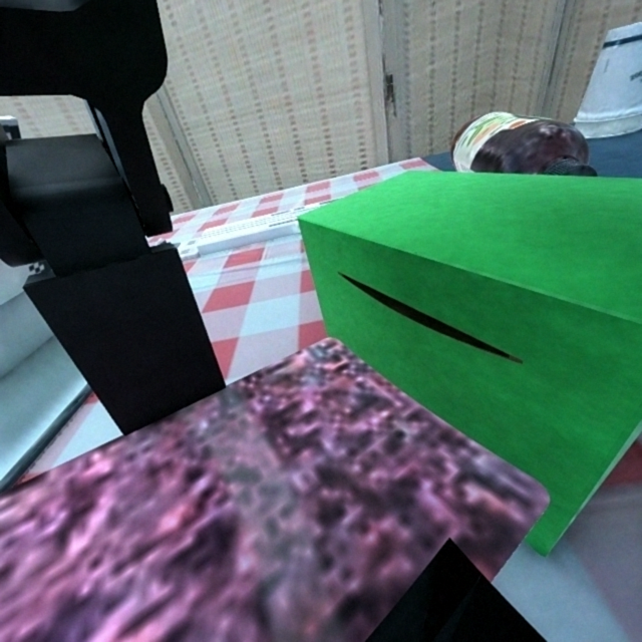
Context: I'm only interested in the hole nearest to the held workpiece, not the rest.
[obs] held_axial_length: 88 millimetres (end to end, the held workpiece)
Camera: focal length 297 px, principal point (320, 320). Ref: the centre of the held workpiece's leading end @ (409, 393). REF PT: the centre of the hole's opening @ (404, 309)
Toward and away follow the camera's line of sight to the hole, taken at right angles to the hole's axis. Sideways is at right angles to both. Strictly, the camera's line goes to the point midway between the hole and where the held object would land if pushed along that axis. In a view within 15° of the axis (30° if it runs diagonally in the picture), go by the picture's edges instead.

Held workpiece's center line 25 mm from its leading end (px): (317, 457)
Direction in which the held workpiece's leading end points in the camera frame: [0.82, -0.37, 0.44]
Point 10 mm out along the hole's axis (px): (377, 326)
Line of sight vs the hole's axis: 55.7 deg
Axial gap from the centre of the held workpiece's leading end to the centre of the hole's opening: 17.4 mm
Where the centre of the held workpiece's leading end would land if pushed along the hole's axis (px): (461, 354)
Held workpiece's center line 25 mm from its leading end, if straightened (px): (317, 464)

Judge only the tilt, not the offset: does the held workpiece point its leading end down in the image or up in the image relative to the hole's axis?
Down

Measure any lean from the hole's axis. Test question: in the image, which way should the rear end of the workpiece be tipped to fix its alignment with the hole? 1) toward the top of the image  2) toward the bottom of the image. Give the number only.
2

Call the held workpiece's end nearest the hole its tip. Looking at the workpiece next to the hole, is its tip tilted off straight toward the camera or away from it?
Its tip is tilted off away from the camera.

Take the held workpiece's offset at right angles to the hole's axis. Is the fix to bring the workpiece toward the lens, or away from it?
Away from the lens, 7.4 mm.

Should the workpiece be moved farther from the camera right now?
Yes
